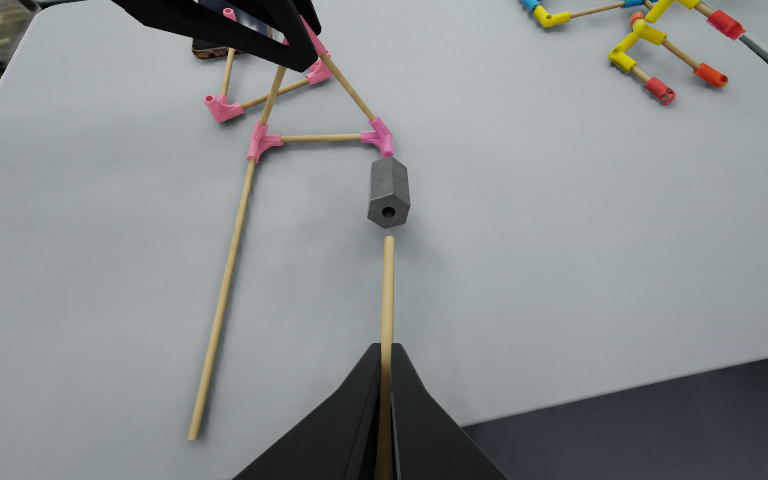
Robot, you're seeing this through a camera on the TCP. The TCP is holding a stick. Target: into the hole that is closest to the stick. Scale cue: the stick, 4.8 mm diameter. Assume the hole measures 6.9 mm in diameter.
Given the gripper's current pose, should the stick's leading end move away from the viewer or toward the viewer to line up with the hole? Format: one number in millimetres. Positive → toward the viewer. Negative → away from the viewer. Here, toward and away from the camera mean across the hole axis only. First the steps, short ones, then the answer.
Leading end at [389, 239], hole at [388, 212]
Gap along the axis ≈ 16.5 mm
Pushed straight in, it lands at [389, 217]
Its miss has a component of 4.8 px away from the viewer
Scale that way ≈ 1.55 px/mm
Offset = 4.8 / 1.55 = 3.1 mm
So: 3.1
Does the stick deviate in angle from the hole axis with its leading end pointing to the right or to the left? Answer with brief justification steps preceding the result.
Leading end at [389, 239]
50 mm back along its center line: [387, 331]
If it were straight, that would be at [391, 331]
The difference has a component of 4.6 px to the left
At about 2.73 px/mm, that's 4.6 / 2.73 = 1.7 mm
Its tail end leans asin(1.7 / 50) = 2° that way, so its leading end points to the right
So: right
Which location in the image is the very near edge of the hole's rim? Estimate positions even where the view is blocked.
[388, 206]
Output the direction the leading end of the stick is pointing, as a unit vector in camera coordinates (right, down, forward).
[0.03, -0.68, 0.73]
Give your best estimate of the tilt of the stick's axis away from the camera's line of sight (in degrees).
43
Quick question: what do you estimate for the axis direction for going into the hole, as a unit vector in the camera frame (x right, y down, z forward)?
[0.00, -0.68, 0.73]
